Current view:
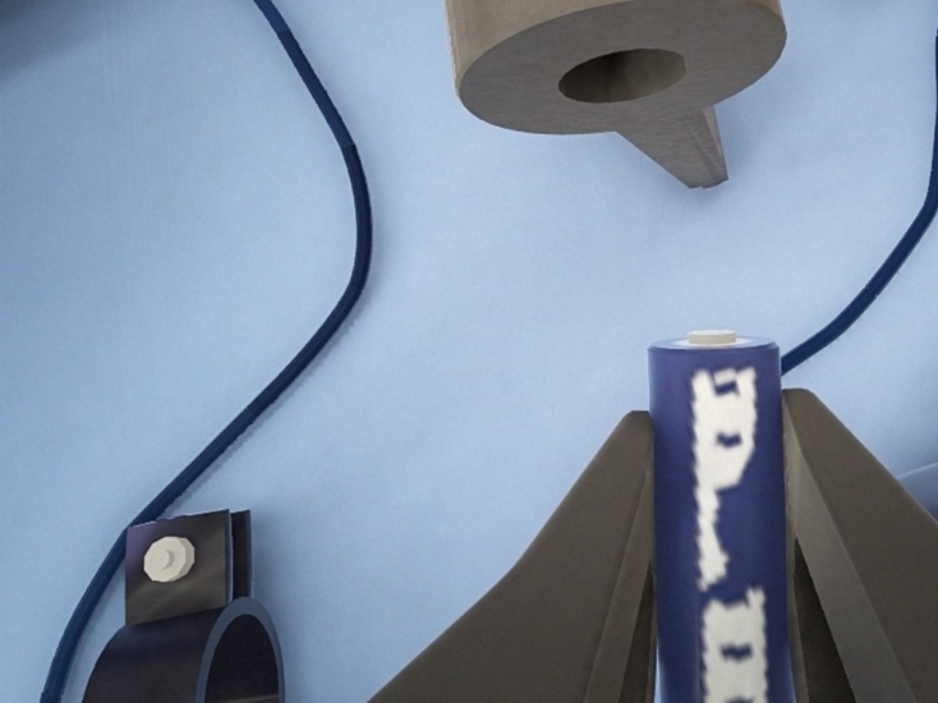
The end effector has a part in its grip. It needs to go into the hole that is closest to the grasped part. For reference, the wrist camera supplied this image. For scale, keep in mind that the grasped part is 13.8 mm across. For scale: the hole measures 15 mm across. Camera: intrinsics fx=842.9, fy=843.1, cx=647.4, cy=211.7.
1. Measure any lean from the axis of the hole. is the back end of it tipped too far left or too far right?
left
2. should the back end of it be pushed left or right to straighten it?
right
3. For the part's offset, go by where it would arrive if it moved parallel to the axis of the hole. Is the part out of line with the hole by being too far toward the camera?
Yes
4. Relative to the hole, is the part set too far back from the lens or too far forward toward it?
Too far forward toward the lens, 1 mm.
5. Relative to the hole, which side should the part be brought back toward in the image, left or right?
Left
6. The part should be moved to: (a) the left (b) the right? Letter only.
a
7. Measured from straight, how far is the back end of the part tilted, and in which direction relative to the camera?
10°, away from the camera
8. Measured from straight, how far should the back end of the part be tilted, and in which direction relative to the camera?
10°, toward the camera
